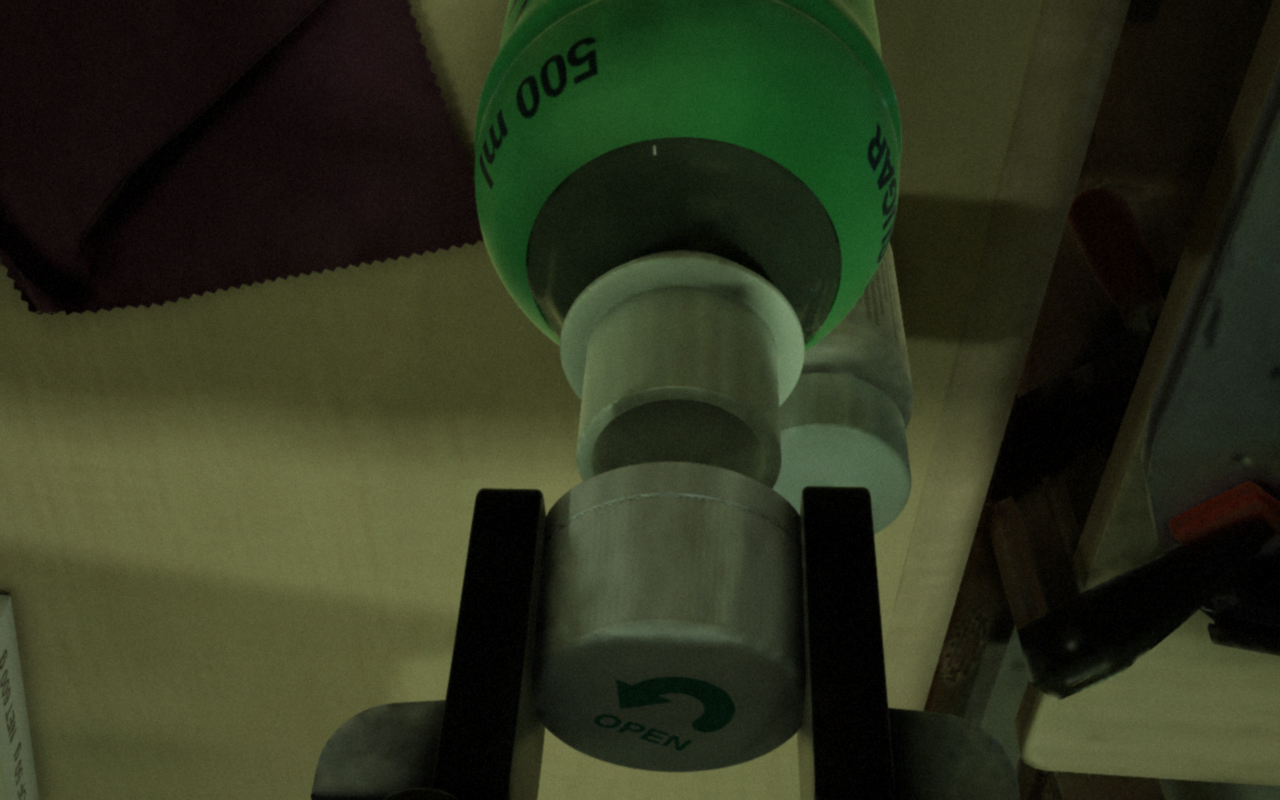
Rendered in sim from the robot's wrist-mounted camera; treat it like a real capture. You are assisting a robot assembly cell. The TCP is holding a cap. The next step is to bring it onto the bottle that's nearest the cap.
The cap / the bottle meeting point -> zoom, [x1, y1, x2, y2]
[340, 260, 850, 770]
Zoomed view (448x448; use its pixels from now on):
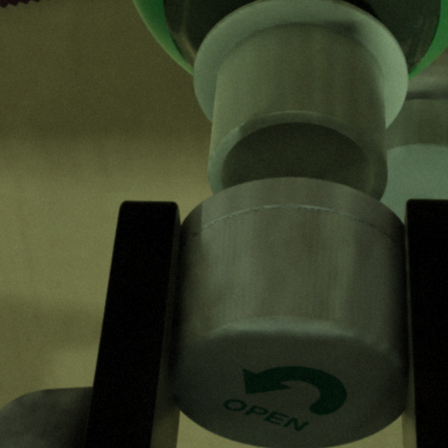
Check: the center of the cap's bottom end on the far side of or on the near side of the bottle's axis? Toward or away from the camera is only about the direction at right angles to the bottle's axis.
Near side
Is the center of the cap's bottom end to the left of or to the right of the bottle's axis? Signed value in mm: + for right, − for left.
-0.2
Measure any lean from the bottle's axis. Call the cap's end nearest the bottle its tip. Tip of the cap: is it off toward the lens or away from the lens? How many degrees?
Toward the lens, 4°
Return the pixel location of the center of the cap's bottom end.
[293, 252]
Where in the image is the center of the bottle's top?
[297, 178]
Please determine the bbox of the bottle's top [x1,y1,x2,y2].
[206, 111, 388, 239]
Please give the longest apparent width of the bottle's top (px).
181 px
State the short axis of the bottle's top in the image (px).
126 px
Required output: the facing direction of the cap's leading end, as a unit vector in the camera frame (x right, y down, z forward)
[0.04, -0.73, 0.68]
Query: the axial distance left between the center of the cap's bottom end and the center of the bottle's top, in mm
15.0 mm
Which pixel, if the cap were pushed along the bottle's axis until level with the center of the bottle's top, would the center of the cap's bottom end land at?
[296, 170]
